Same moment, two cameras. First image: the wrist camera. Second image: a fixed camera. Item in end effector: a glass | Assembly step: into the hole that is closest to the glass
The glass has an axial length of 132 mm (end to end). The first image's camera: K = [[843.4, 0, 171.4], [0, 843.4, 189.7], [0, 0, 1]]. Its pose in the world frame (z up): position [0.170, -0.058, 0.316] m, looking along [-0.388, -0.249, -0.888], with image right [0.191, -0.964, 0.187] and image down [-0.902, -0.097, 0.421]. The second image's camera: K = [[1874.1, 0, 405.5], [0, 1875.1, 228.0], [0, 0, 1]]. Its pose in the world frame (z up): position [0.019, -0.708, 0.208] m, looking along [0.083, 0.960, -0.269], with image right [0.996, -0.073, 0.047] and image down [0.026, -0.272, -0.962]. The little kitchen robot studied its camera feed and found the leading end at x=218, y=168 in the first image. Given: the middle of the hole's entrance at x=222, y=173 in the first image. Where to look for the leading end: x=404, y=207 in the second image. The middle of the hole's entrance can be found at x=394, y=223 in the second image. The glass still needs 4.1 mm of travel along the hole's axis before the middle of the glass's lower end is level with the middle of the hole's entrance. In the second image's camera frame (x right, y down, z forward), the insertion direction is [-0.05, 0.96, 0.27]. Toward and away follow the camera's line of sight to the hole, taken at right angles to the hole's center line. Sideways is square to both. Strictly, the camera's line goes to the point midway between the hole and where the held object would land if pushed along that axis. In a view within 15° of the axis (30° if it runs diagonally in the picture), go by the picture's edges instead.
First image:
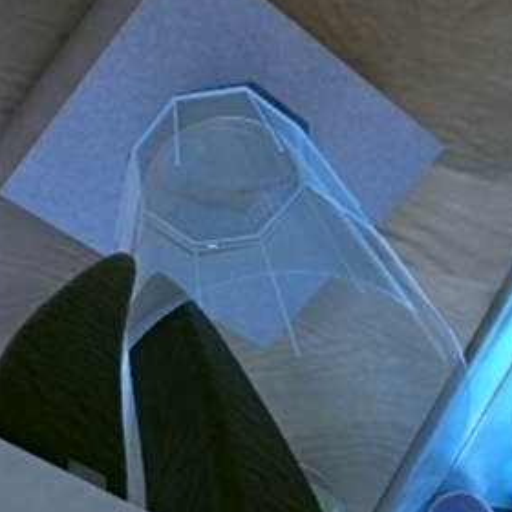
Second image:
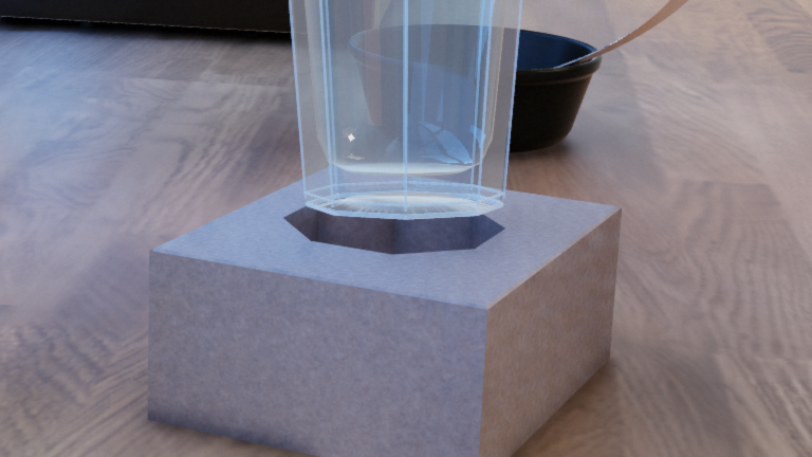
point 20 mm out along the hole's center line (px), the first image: x=237, y=197
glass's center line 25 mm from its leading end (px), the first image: x=226, y=200
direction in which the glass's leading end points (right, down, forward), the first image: [-0.05, -0.43, 0.90]
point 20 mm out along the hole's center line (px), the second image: x=397, y=160
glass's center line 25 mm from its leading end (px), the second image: x=405, y=127
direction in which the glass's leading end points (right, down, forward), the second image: [-0.01, 0.99, 0.14]
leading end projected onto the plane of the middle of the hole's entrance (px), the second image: x=404, y=220
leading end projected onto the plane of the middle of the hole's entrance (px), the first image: x=215, y=163

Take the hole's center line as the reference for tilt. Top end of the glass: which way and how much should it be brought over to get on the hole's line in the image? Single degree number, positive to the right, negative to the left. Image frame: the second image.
2.4°

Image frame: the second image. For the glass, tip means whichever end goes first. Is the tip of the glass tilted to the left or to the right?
The tip is tilted to the right.

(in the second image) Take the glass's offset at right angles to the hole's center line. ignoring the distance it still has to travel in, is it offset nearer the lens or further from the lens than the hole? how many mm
further from the lens, 4 mm

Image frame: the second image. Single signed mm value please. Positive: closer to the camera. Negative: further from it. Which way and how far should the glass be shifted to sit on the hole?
4

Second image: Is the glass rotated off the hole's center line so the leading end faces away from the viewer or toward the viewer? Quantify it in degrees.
7.4° toward

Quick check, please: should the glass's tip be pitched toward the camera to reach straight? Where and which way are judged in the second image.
No

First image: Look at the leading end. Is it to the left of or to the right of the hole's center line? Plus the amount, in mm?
0 mm
